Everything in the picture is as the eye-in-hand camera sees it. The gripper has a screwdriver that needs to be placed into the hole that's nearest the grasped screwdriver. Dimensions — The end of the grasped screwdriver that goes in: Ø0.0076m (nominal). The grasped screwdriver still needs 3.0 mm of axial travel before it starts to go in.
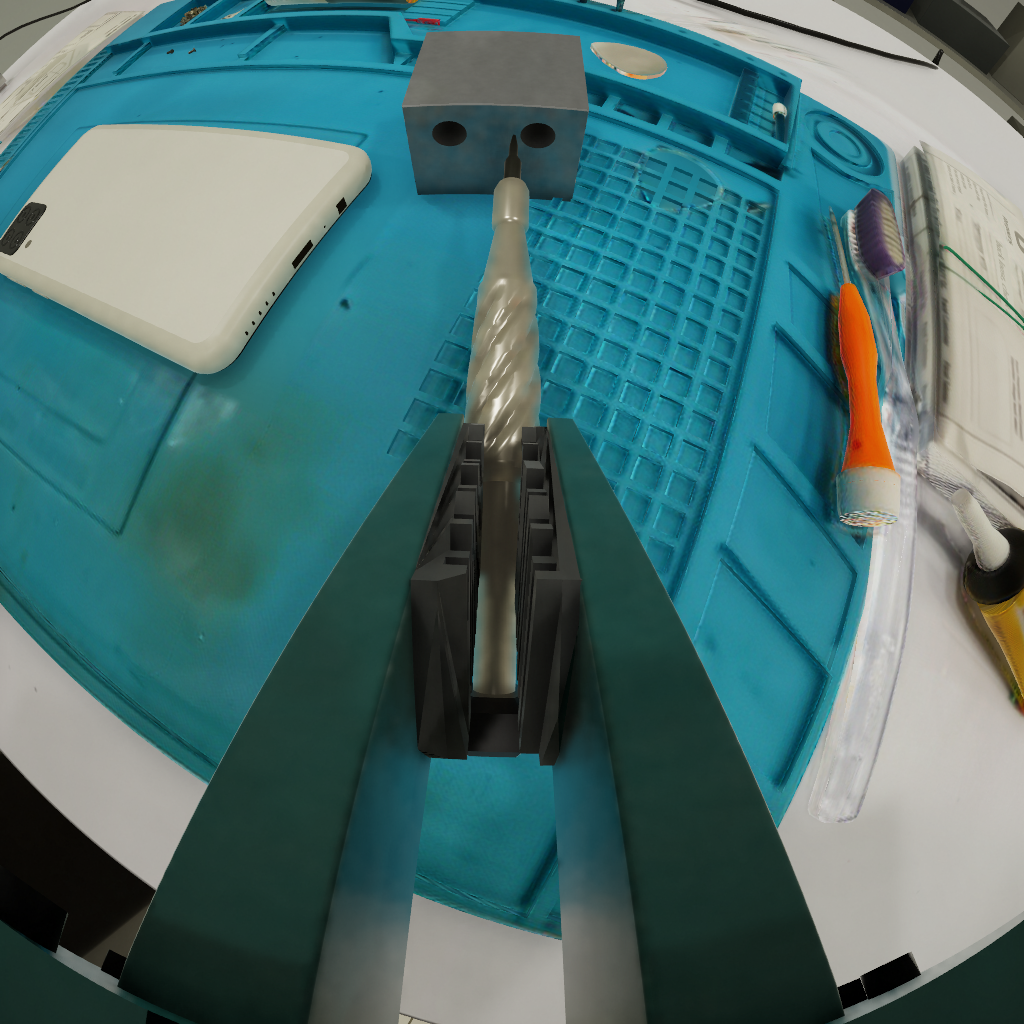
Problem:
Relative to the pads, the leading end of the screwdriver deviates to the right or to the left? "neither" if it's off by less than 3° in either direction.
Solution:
neither
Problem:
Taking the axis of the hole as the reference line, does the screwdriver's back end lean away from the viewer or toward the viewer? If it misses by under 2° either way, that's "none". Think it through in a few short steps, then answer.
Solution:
Leading end at (514, 135)
50 mm back along its center line: (506, 307)
If it were straight, that would be at (505, 300)
The difference has a component of 7.7 px away from the viewer
At about 2.86 px/mm, that's 7.7 / 2.86 = 2.7 mm
Its back end leans asin(2.7 / 50) = 3° that way, so its leading end points toward the viewer
=> away
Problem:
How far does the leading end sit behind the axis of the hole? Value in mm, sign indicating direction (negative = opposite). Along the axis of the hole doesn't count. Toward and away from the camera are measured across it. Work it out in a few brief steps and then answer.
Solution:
Leading end at (514, 135), hole at (537, 135)
Gap along the axis ≈ 3.0 mm
Pushed straight in, it lands at (514, 128)
Its miss has a component of 6.5 px toward the viewer
Scale that way ≈ 3.02 px/mm
Offset = 6.5 / 3.02 = 2.2 mm
=> -2.2
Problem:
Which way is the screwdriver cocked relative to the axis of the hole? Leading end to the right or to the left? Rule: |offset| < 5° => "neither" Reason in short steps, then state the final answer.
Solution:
Leading end at (514, 135)
50 mm back along its center line: (506, 307)
If it were straight, that would be at (505, 300)
The difference has a component of 1.0 px to the right
At about 5.38 px/mm, that's 1.0 / 5.38 = 0.2 mm
Its back end leans asin(0.2 / 50) = 0° that way
=> neither
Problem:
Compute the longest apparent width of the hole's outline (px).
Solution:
35
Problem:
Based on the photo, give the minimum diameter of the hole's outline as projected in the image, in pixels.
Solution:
25
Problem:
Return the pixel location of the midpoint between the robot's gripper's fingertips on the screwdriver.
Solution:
(502, 489)
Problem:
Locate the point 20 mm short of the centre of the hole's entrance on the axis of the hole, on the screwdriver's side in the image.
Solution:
(537, 188)
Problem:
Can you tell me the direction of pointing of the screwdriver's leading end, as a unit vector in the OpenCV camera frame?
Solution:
[0.03, -0.99, 0.11]
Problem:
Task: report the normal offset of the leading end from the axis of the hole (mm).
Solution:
6.0
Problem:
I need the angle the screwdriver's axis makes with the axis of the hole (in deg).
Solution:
3
